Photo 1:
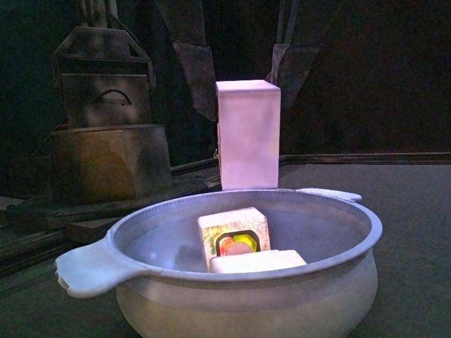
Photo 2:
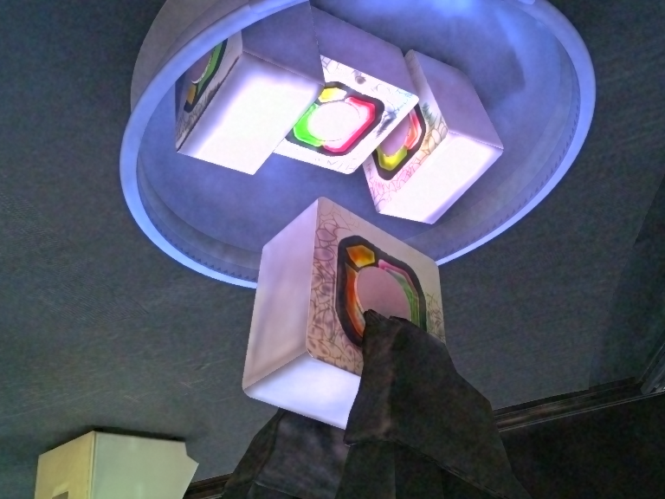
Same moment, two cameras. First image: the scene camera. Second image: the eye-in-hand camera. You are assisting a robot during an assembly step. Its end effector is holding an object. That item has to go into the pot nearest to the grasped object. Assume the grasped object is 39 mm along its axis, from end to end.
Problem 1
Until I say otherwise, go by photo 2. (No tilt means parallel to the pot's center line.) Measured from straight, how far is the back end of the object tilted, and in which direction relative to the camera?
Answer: 9°, toward the camera
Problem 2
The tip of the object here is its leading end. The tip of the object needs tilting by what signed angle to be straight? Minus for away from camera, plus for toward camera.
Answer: +9°
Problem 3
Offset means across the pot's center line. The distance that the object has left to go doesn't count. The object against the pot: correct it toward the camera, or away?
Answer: away
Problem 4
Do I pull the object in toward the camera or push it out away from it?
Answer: Push it out away from the camera, 2 mm.
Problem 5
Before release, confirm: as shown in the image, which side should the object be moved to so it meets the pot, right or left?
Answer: Right
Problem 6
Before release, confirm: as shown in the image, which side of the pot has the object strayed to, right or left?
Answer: Left
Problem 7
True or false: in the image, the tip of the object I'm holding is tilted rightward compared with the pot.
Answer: True
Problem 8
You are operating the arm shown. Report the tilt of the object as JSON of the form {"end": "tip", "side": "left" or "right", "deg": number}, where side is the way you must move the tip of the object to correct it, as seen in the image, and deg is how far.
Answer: {"end": "tip", "side": "left", "deg": 10}
